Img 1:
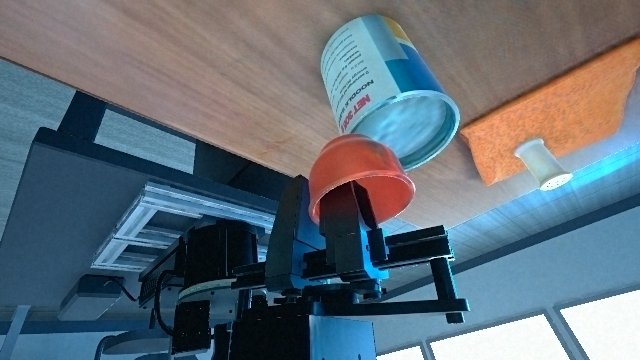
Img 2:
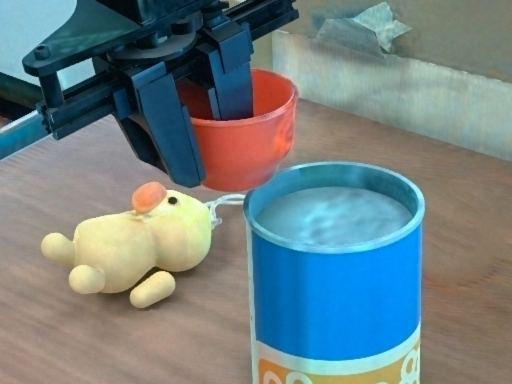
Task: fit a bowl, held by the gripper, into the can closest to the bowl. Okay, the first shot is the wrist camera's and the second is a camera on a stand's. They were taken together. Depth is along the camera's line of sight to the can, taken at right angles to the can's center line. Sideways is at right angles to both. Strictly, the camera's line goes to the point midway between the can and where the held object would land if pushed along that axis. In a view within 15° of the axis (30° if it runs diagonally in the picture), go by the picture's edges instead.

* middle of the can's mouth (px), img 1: x=401, y=141
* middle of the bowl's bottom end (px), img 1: x=347, y=152
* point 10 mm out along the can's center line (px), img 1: x=407, y=154
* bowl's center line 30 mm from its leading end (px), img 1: x=361, y=202
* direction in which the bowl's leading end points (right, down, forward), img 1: [-0.16, -0.80, 0.58]
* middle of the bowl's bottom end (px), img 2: x=235, y=176
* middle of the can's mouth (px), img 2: x=333, y=202
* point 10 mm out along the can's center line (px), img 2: x=333, y=177
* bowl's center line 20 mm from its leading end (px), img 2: x=232, y=125
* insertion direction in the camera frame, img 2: [0.03, 0.88, 0.47]
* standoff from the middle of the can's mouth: 9.0 mm
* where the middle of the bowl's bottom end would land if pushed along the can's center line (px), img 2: x=236, y=198
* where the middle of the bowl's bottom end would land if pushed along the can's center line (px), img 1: x=343, y=139
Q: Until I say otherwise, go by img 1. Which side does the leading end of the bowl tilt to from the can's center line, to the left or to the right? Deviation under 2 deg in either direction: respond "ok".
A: ok
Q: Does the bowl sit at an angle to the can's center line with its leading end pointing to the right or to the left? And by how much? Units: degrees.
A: right, 1 deg
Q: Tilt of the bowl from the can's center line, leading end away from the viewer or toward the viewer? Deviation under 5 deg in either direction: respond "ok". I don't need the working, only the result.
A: ok
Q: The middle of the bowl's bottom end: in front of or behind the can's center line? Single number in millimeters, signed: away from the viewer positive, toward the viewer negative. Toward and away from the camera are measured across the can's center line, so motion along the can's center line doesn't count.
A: -20.2
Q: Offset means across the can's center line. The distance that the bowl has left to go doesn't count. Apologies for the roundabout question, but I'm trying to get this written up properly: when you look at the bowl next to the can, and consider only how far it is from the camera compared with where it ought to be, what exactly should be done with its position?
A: Move it farther from the camera
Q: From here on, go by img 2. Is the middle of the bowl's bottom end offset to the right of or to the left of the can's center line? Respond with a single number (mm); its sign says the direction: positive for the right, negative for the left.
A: -34.2
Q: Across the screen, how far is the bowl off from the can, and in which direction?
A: 34.2 mm to the left
